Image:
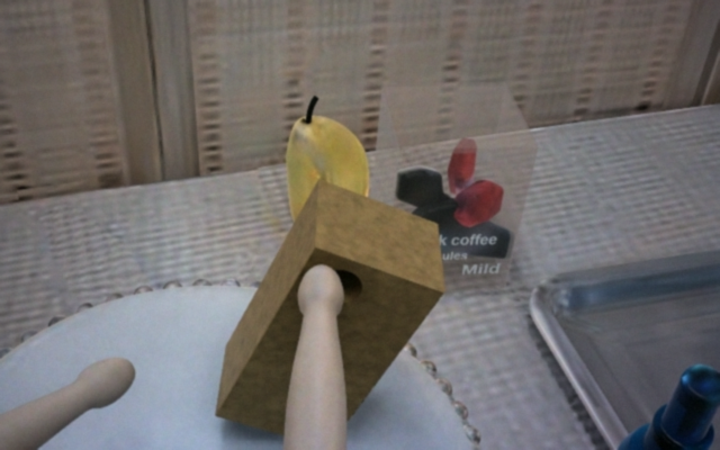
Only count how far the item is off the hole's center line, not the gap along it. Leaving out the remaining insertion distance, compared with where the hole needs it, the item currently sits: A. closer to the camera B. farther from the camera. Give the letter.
A
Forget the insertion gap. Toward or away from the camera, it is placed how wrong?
Too much toward the camera
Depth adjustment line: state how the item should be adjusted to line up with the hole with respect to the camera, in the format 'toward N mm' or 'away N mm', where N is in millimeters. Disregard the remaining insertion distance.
away 7 mm
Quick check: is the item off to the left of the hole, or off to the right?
It's off to the left.
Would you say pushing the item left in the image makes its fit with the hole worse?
Yes
